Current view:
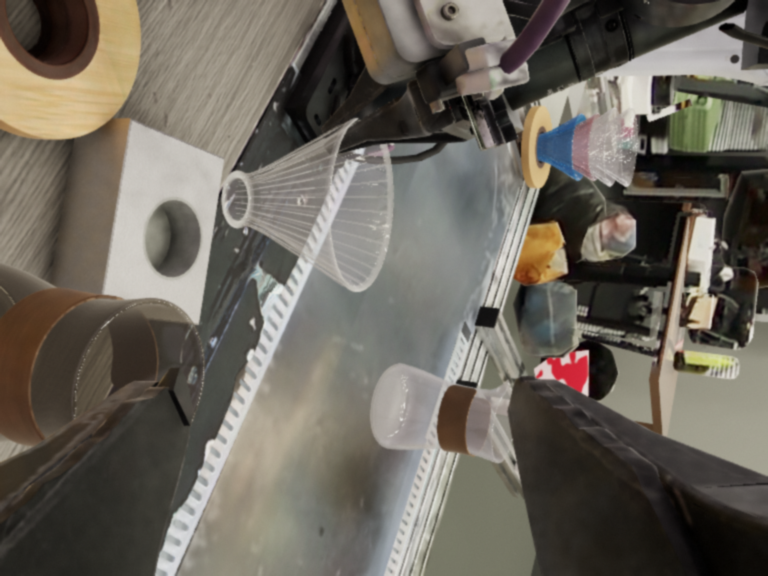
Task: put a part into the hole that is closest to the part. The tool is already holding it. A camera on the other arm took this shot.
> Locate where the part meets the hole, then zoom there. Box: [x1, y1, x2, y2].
[150, 50, 490, 390]
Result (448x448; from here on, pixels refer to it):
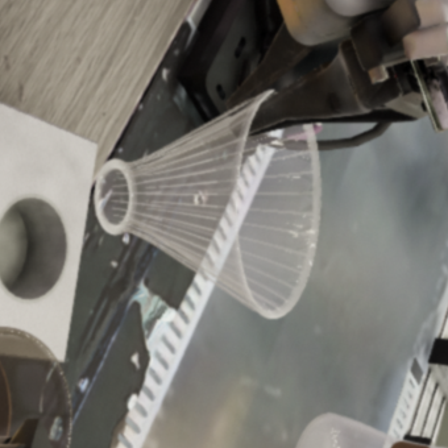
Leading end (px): (113, 196)
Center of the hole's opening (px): (31, 248)
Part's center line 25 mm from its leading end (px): (163, 198)
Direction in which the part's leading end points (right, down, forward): [-0.94, -0.07, 0.33]
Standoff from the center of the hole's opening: 30.5 mm
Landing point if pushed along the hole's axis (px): (61, 194)
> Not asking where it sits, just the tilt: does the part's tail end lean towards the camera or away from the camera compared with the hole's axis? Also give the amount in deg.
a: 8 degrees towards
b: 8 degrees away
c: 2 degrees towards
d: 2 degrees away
b
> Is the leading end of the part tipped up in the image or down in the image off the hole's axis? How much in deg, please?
1 degree down
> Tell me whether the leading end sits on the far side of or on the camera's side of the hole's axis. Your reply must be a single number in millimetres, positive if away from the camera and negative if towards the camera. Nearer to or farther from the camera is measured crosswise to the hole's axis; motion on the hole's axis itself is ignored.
17.2
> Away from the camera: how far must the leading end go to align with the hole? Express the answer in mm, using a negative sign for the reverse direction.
-17.2
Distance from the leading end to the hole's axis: 30.7 mm
